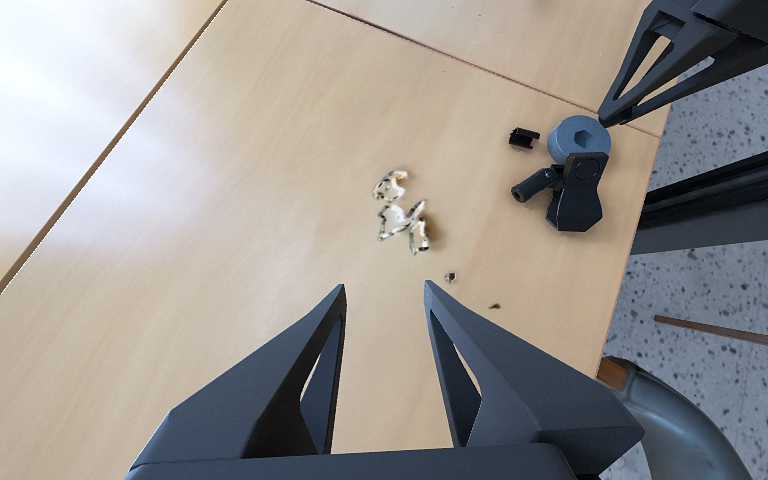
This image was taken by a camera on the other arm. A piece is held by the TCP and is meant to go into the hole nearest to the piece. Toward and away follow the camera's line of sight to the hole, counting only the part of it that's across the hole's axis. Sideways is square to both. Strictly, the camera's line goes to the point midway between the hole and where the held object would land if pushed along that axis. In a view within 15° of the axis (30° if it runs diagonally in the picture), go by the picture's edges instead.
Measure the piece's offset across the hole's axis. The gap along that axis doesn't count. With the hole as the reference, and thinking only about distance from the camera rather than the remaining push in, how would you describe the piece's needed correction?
Further from the camera
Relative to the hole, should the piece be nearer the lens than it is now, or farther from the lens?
Farther
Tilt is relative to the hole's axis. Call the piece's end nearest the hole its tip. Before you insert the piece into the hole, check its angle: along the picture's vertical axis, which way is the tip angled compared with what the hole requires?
Up
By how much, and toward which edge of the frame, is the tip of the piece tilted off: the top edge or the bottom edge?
13.7° toward the top edge
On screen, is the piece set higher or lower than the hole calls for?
higher
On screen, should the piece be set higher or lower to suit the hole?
lower
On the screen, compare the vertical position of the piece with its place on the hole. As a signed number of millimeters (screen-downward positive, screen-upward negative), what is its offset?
-4 mm
